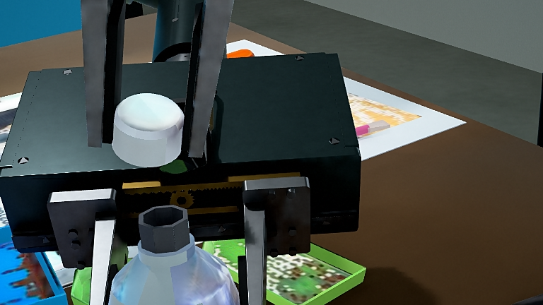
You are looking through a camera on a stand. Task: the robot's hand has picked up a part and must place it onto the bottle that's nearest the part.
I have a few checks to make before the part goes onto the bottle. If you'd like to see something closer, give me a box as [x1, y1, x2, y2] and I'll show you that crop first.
[50, 60, 260, 270]
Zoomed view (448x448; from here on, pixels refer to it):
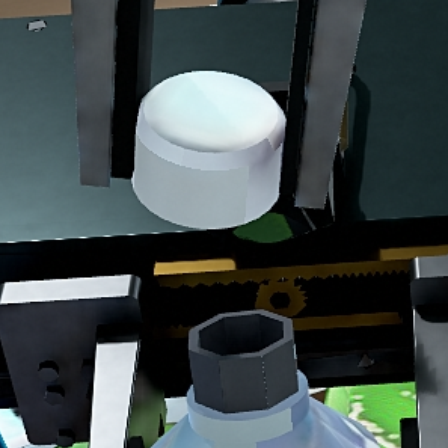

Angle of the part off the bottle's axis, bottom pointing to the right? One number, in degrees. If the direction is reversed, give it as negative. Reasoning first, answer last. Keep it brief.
Bottom at (207, 179)
10 mm back along its center line: (210, 127)
If it were straight, that would be at (199, 116)
The difference has a component of 9.6 px to the right
At about 6.96 px/mm, that's 9.6 / 6.96 = 1.4 mm
Its top leans asin(1.4 / 10) = 8° that way, so its bottom points to the left
So: -8

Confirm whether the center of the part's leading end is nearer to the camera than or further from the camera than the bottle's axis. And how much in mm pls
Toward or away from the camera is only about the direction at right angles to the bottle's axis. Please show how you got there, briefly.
Bottom at (207, 179), bottle at (240, 334)
Gap along the axis ≈ 26.7 mm
Pushed straight on, it lands at (226, 339)
Its miss has a component of 3.6 px nearer to the camera
Scale that way ≈ 2.93 px/mm
Offset = 3.6 / 2.93 = 1.2 mm
So: nearer, 1.2 mm

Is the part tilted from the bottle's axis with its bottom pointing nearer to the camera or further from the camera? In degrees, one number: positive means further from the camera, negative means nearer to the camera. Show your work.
If it were straight, the part would be seen about 68° from end-on
It's seen about 50° from end-on
Its top leans 68 - 50 = 18° nearer to the camera, so its bottom points further from the camera
So: 18

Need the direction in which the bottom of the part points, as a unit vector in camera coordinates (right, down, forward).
[-0.14, 0.76, 0.64]
